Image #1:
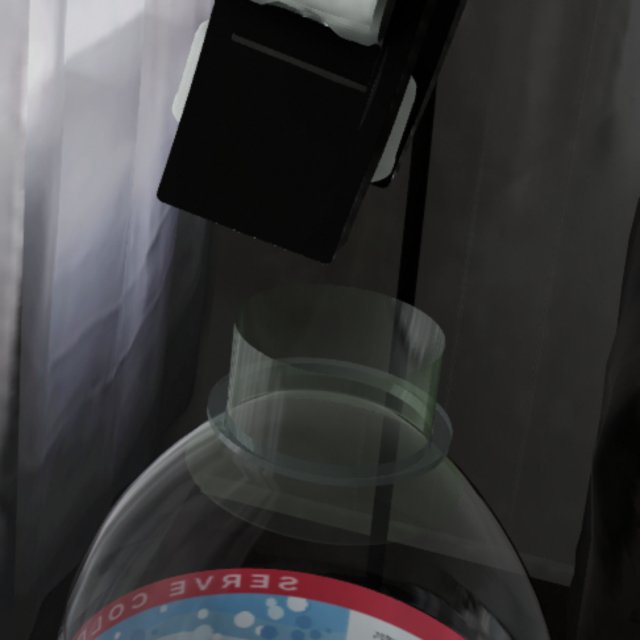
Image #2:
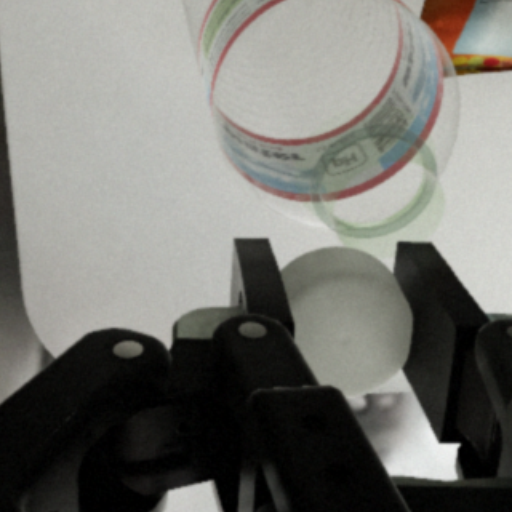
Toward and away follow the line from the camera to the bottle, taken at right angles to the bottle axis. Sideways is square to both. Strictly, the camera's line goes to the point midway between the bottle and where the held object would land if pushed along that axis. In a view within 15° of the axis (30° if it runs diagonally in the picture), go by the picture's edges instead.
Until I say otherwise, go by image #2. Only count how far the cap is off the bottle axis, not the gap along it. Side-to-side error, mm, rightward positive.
-18 mm
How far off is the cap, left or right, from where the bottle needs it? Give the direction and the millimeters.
18 mm left
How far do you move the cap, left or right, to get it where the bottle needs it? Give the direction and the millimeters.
18 mm right
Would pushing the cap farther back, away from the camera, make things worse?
Yes
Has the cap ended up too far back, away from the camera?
Yes
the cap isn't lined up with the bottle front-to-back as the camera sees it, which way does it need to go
forward, toward the camera
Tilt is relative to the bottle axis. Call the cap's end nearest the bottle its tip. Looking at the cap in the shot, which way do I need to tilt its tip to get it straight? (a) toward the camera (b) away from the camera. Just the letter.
a
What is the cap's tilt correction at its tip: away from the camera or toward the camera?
The tip needs 11° toward the camera.
